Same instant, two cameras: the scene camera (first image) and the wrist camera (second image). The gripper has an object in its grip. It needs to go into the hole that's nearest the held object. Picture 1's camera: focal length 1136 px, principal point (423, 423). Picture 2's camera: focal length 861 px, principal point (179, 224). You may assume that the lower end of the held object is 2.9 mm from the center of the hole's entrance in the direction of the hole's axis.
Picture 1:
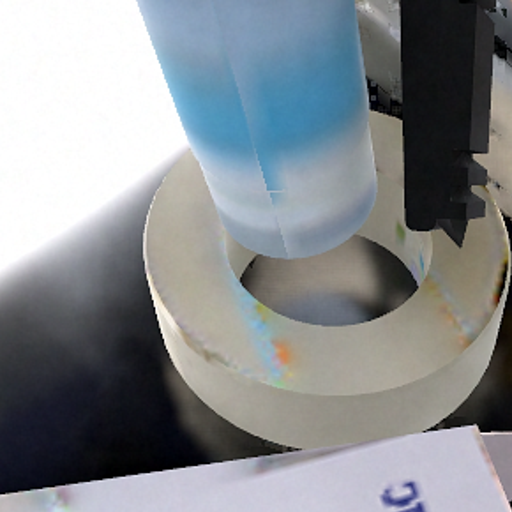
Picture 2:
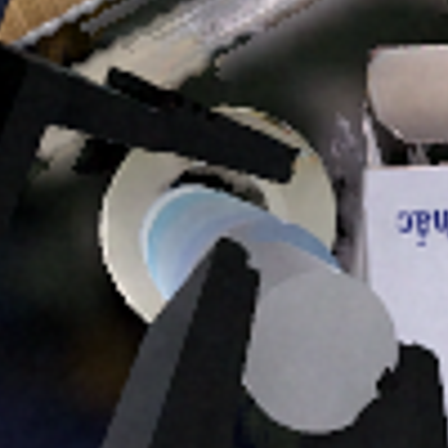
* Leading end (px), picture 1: (296, 191)
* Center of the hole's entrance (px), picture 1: (329, 239)
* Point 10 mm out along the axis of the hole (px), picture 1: (328, 191)
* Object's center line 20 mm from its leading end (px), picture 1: (270, 88)
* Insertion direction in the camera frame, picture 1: [-0.06, 0.45, 0.89]
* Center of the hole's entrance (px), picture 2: (221, 224)
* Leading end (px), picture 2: (192, 238)
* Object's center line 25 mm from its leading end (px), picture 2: (214, 258)
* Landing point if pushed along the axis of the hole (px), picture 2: (190, 238)
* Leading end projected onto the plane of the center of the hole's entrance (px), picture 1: (297, 204)

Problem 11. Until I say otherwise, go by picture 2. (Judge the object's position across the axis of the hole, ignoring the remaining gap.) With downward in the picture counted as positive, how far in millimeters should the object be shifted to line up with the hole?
-3 mm

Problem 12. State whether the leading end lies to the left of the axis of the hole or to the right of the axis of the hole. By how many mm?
6 mm left

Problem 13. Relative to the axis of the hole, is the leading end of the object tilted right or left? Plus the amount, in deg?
1° left

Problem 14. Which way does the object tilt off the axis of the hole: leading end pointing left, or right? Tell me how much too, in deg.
1° left

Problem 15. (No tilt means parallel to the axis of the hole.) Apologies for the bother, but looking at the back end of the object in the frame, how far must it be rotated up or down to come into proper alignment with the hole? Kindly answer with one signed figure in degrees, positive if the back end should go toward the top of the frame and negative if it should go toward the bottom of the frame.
+7°

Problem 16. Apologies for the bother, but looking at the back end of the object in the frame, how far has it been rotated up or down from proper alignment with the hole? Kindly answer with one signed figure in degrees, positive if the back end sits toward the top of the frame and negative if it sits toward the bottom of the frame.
-7°

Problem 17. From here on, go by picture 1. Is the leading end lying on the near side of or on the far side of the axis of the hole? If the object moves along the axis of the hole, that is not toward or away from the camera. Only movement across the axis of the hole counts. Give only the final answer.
Far side

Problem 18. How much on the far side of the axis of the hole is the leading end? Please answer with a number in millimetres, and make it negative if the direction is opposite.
6
